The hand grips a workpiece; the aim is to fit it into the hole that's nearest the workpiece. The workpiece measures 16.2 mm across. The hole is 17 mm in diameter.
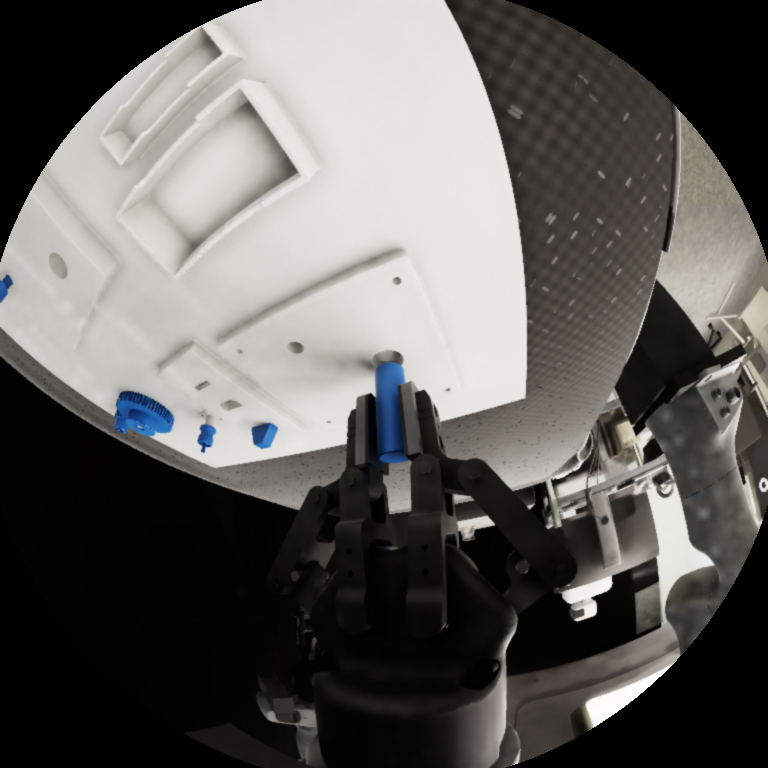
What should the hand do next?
Shift the workpiece 3.9 mm to the near side. Then push it straight in.
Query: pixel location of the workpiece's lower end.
(389, 371)
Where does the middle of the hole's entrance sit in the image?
(387, 361)
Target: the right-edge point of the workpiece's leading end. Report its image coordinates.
(404, 370)
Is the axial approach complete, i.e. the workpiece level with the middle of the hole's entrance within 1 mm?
no
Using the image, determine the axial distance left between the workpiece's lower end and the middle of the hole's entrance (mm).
4.0 mm
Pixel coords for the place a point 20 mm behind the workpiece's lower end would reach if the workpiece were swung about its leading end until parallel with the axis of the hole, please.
(392, 402)
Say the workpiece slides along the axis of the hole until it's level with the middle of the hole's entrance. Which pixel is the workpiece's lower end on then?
(388, 365)
